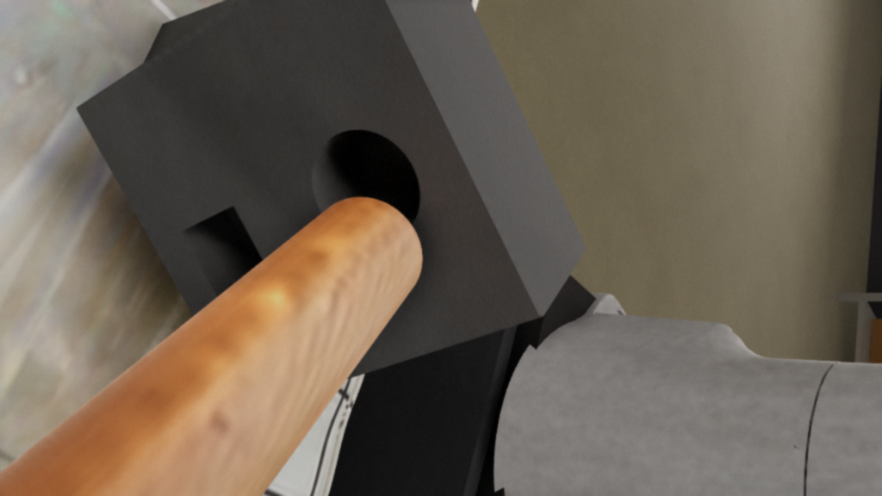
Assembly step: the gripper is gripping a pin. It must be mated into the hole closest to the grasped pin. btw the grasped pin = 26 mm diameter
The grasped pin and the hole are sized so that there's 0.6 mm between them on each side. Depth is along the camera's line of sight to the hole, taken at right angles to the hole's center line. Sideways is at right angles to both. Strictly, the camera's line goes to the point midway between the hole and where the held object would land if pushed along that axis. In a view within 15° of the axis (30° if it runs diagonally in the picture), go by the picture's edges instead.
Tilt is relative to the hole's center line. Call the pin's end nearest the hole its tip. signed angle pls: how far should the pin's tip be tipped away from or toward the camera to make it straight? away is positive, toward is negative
-8°
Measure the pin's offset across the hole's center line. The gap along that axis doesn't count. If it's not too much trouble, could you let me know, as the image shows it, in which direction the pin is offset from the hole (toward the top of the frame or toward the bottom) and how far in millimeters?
Toward the bottom of the frame, 12 mm
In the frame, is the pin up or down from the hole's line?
It's down from the line in the frame.
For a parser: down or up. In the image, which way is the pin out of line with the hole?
down
